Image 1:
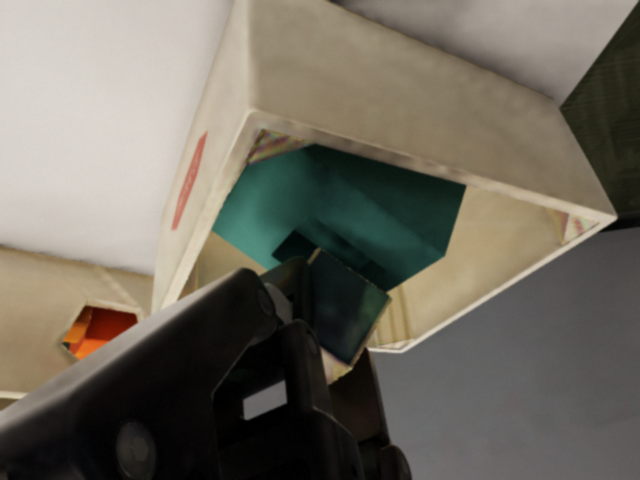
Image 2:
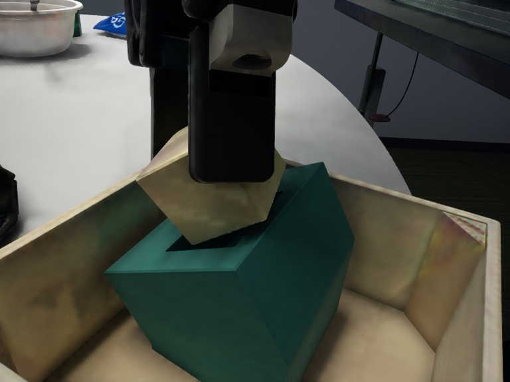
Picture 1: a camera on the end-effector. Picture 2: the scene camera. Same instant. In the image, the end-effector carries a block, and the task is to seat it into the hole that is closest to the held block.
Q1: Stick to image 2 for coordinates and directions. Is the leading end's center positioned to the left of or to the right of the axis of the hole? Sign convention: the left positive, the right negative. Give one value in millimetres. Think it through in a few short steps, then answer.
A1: Leading end at (241, 204), hole at (224, 220)
Gap along the axis ≈ 4.8 mm
Pushed straight in, it lands at (247, 216)
Its miss has a component of 22.1 px to the right
Scale that way ≈ 3.01 px/mm
Offset = 22.1 / 3.01 = 7.3 mm
=> -7.3

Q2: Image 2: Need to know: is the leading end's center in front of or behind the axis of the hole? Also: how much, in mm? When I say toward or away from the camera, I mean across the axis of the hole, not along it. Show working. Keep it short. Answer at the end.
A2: Image 2: leading end at (241, 204), hole at (224, 220)
Image 1: leading end at (343, 287), hole at (325, 262)
Let g be the gap along the axis, d the offset away from image 2's camera, and s the offset to the right in image 2
s ≈ 7.3 mm
In image 2 it looks 2.2 mm out along the axis: 0.94 g + 0.35 d - 0.01 s = 2.2
In image 1 it looks 4.7 mm out along the axis: 0.8 g - 0.5 d - 0.32 s = 4.7
Solving: g = 4.8 mm, d = -6.4 mm
=> in front, 6.4 mm

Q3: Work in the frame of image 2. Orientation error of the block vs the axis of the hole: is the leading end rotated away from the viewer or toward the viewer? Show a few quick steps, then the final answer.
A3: If it were straight, the block would be seen about 71° from end-on
It's seen about 67° from end-on
Its rear end leans 71 - 67 = 4° toward the viewer, so its leading end points away from the viewer
=> away

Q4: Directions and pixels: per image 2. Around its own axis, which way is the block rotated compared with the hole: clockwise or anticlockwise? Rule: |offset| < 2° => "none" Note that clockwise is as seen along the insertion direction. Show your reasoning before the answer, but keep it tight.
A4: Across its leading end, its midline runs from (208, 217) to (278, 190)
Matched to the hole, that would run from (211, 212) to (275, 195)
So it's rolled about 11° anticlockwise
=> anticlockwise
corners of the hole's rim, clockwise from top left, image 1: (308, 212), (387, 271), (338, 304), (270, 255)
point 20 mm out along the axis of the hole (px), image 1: (301, 306)
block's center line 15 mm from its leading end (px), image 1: (320, 321)
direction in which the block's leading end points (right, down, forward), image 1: [0.52, -0.69, 0.50]
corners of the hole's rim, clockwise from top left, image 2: (164, 251), (217, 202), (283, 190), (234, 246)
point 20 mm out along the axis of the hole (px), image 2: (197, 169)
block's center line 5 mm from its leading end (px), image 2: (232, 193)
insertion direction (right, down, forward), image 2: [0.41, 0.85, 0.32]
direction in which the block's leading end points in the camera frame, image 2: [0.55, 0.74, 0.38]
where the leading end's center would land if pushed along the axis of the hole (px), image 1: (348, 277)

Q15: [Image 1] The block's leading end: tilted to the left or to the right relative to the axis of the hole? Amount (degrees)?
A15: right, 7°

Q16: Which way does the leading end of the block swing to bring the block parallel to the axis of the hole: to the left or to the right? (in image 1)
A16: left
